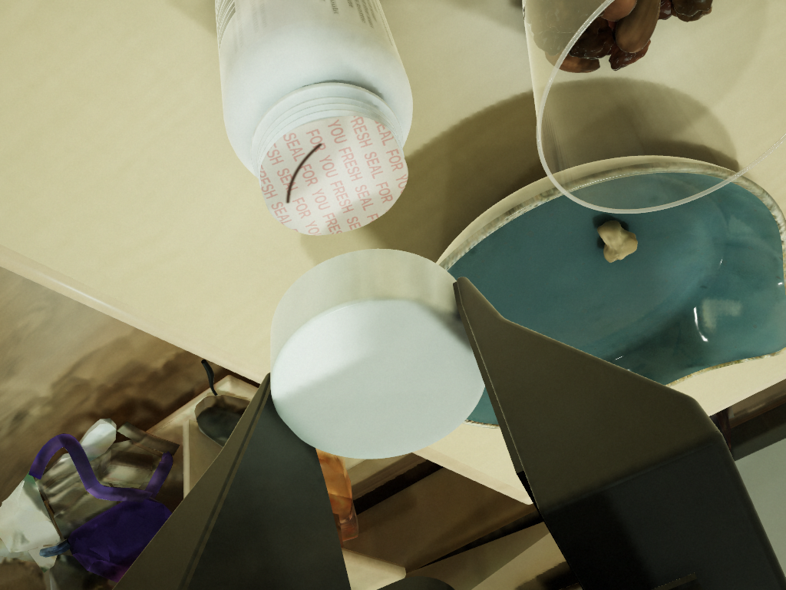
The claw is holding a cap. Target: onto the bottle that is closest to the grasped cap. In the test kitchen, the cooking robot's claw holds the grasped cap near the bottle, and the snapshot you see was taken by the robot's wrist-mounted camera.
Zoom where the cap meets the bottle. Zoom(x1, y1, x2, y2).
zoom(140, 80, 560, 500)
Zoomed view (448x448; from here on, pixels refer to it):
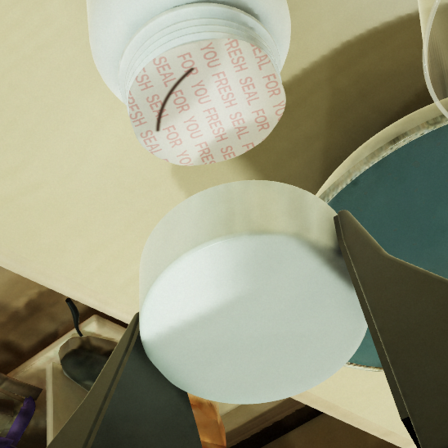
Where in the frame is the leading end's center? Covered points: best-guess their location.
(248, 270)
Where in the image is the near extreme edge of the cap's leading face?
(229, 181)
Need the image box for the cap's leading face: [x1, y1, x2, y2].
[139, 179, 353, 348]
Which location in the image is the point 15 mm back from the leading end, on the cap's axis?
(256, 319)
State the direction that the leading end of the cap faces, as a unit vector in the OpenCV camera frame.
[-0.12, -0.58, 0.80]
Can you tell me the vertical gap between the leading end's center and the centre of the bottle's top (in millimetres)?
40.3 mm
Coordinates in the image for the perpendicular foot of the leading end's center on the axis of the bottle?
(239, 241)
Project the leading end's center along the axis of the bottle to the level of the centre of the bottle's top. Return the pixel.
(218, 138)
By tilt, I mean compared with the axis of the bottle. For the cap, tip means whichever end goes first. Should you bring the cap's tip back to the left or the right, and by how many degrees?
The left, 2.2°
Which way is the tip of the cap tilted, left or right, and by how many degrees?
Right, 2.2 degrees
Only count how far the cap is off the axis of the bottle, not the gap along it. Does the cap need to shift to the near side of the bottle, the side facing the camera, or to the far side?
near
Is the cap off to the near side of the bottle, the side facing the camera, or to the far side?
far
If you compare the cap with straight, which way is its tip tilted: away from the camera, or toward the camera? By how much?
Away from the camera, 13.8 degrees
